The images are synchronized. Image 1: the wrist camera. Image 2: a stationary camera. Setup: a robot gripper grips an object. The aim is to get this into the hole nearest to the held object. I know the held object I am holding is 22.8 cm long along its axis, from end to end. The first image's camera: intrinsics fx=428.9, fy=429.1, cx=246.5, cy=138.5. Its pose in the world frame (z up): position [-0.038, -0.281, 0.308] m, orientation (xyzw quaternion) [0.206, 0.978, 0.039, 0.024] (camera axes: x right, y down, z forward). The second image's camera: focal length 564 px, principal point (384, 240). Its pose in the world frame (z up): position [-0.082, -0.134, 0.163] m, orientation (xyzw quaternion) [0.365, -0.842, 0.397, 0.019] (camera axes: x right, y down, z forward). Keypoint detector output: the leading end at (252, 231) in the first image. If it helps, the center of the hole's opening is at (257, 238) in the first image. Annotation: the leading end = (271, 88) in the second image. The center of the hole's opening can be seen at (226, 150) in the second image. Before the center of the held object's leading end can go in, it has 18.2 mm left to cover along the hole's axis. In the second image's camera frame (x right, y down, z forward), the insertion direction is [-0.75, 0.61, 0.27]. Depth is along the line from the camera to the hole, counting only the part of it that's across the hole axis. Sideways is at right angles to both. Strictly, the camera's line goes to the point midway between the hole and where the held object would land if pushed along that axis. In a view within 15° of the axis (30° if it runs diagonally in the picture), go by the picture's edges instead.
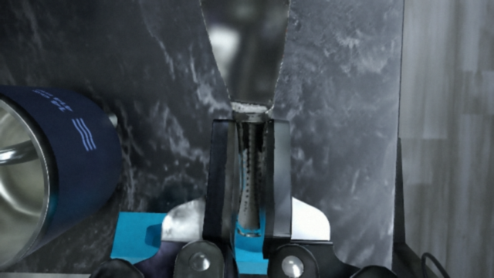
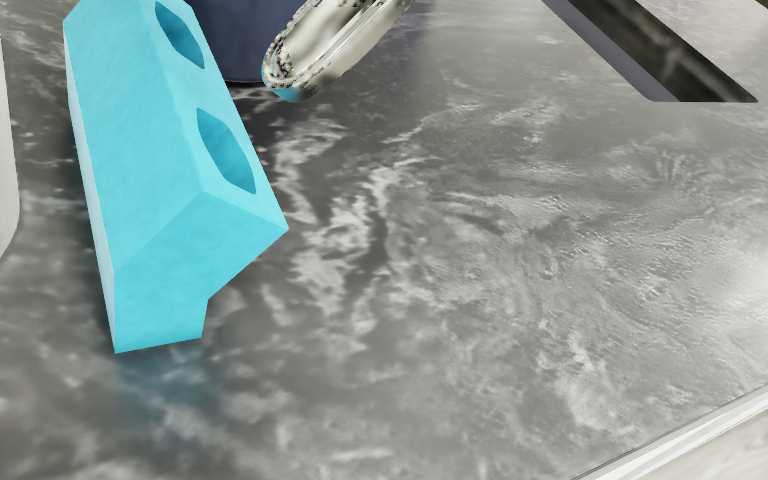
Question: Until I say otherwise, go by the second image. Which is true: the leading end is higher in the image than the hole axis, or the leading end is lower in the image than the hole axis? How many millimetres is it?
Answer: 2.9 mm higher
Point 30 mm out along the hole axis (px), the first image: (257, 220)
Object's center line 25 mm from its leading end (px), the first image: (252, 214)
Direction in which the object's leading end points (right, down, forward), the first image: [0.01, 0.51, 0.86]
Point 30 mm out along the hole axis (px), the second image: (316, 63)
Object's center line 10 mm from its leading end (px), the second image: (302, 58)
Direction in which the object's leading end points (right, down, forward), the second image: [-0.76, 0.60, 0.26]
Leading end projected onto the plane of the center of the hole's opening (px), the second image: (218, 140)
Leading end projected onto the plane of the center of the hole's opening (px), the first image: (252, 241)

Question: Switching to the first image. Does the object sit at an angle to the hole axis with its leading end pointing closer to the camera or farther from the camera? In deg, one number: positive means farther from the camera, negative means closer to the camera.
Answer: 0

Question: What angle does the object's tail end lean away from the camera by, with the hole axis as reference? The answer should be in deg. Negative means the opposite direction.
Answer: 0
